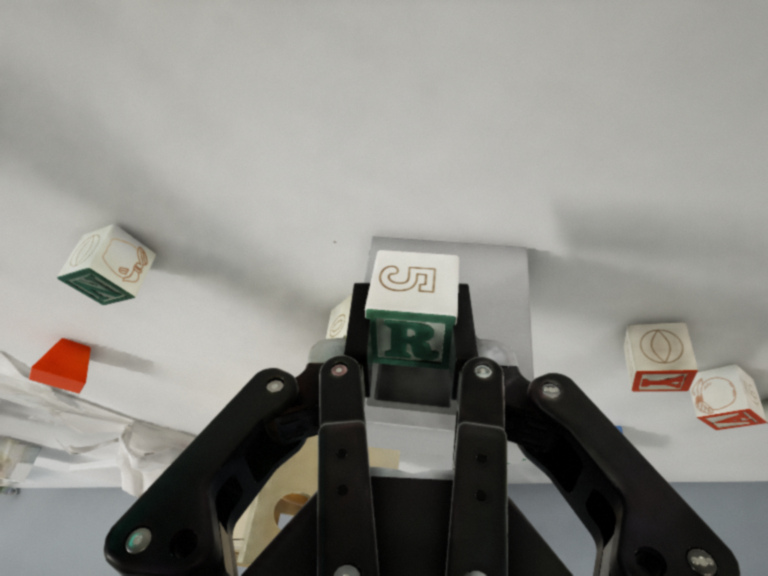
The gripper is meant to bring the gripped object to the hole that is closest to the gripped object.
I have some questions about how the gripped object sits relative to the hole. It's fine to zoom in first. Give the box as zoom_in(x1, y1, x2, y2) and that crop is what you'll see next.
zoom_in(350, 250, 530, 430)
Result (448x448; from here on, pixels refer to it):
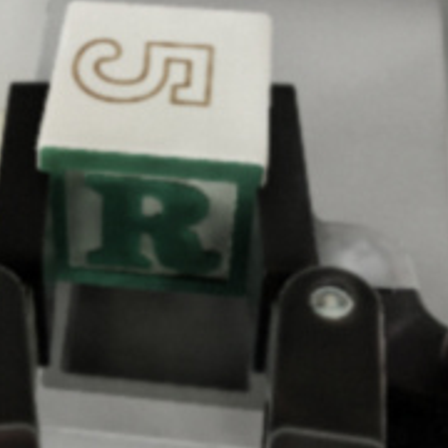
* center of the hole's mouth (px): (163, 294)
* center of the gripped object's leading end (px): (155, 213)
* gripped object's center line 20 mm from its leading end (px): (158, 125)
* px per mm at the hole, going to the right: 5.9
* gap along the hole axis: 19.6 mm
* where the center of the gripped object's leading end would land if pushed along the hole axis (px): (154, 267)
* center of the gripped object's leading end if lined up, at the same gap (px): (165, 241)

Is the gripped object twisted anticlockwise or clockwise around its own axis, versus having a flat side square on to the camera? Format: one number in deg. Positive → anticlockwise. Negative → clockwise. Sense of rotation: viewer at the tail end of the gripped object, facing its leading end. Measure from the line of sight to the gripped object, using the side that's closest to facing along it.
-4.0

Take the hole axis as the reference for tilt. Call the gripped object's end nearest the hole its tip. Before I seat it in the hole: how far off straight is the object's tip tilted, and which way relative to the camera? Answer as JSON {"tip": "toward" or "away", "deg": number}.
{"tip": "toward", "deg": 11.5}

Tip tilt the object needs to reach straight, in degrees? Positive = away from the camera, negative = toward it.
+11.5°

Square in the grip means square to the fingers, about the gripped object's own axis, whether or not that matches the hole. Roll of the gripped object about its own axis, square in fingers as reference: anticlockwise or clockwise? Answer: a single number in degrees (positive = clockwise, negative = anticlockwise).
5.2

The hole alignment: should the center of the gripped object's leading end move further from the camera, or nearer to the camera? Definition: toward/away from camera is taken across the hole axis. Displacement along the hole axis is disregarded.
nearer

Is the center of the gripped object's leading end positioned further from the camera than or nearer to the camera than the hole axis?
further

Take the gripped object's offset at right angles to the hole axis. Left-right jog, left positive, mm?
-1.6 mm

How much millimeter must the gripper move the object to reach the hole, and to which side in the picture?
1.6 mm to the right
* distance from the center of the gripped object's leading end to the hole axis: 5.2 mm
